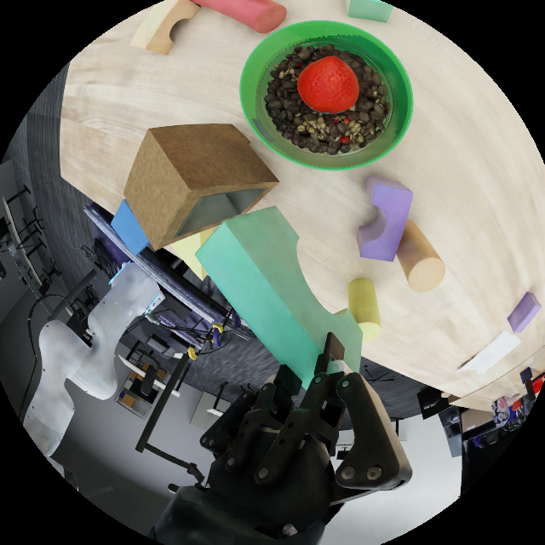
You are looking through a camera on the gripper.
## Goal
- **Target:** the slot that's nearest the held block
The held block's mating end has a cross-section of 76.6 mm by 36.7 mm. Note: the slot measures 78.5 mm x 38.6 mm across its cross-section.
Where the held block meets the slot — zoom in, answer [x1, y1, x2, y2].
[120, 80, 370, 330]
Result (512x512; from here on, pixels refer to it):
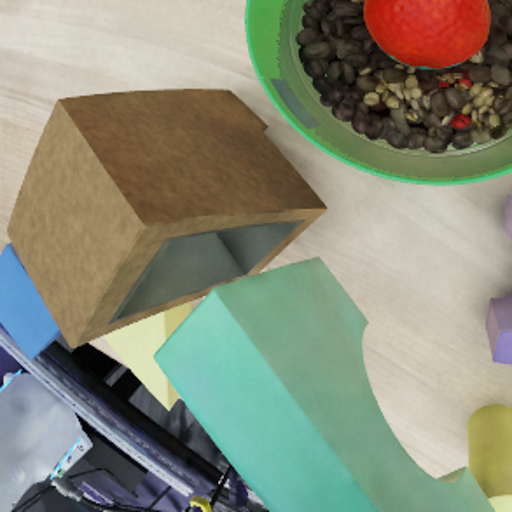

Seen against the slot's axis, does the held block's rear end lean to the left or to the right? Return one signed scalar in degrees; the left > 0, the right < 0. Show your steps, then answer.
Leading end at (244, 297)
50 mm back along its center line: (325, 403)
If it were straight, that would be at (324, 404)
The difference has a component of 1.1 px to the right
At about 2.68 px/mm, that's 1.1 / 2.68 = 0.4 mm
Its rear end leans asin(0.4 / 50) = 0° that way
So: 0

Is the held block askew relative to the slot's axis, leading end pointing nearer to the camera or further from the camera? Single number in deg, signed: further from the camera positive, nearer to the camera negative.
-1

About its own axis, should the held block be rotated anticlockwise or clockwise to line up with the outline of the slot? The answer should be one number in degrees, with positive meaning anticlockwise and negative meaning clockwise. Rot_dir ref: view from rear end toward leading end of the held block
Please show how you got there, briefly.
Across its leading end, its midline runs from (217, 324) to (277, 266)
Matched to the slot, that would run from (217, 323) to (276, 267)
So it's rolled about 2° clockwise
So: 2

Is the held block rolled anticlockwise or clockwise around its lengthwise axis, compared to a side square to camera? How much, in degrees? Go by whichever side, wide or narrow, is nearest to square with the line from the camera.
33° anticlockwise

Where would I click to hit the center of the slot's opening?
(218, 261)

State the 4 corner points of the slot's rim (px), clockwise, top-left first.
(171, 240), (301, 221), (246, 274), (116, 319)

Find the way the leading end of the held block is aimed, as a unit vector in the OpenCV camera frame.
[-0.60, -0.80, -0.10]

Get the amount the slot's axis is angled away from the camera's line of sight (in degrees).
73

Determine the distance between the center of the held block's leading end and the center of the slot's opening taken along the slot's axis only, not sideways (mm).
16.4

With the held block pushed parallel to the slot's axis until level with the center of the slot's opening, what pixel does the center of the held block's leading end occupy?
(220, 263)
